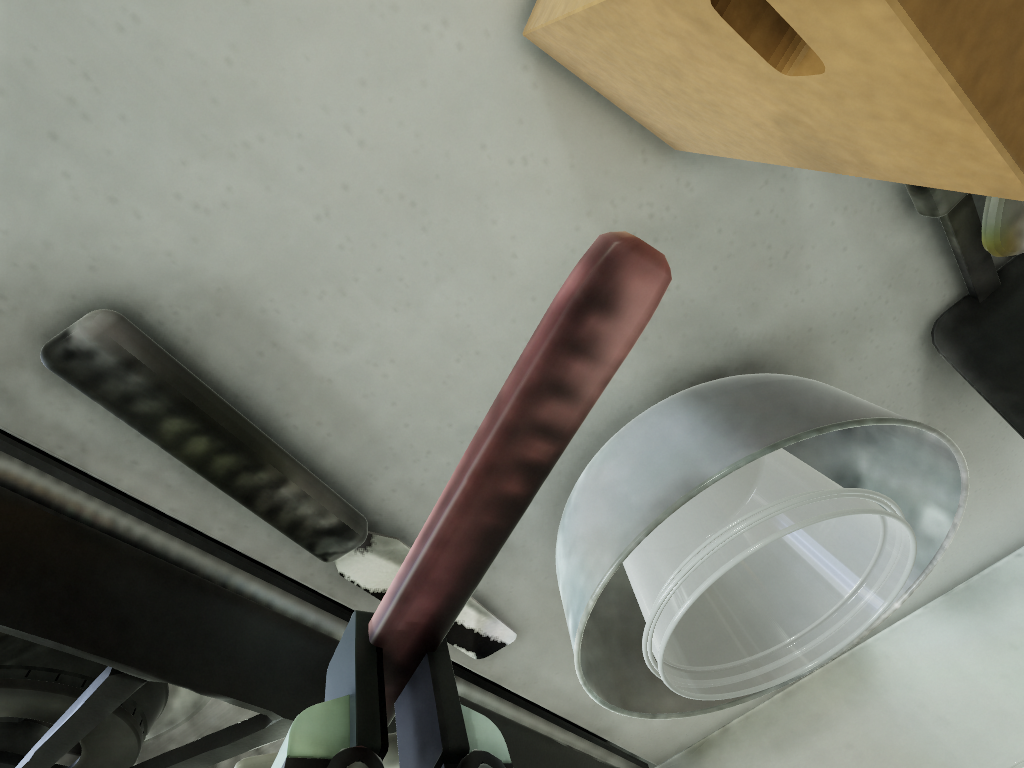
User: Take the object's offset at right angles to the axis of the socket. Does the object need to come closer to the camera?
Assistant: Yes.

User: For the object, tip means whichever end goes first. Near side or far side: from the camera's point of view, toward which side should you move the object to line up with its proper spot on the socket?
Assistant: Near side

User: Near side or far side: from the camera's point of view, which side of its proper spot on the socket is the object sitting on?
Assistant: Far side
